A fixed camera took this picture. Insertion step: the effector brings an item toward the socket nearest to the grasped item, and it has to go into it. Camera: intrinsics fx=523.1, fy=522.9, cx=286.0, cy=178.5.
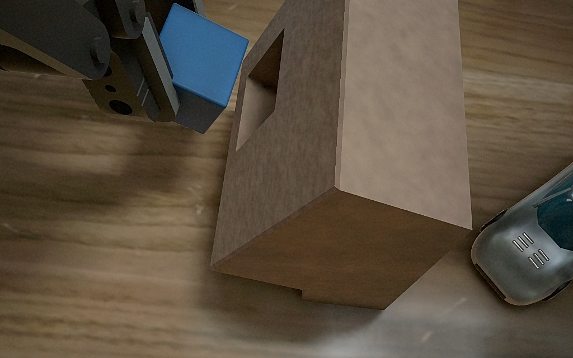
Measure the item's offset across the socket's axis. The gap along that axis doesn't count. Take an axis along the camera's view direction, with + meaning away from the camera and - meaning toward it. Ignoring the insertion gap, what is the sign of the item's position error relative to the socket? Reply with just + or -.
+

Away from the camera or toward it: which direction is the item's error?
Away from the camera.

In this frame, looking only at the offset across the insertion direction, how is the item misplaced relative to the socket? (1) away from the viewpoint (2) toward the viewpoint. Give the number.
1

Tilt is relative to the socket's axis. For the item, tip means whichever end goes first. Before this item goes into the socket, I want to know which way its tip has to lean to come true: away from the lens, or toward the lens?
Away from the lens

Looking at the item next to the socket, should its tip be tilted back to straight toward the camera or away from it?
Its tip should be tilted back away from the camera.

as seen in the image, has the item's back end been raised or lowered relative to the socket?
it's been raised.

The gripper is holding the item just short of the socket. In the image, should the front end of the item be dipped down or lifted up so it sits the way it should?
up

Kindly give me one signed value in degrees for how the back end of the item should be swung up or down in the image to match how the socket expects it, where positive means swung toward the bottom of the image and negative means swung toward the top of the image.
+5°

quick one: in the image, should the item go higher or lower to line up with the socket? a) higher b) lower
a

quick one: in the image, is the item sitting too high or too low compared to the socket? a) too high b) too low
b
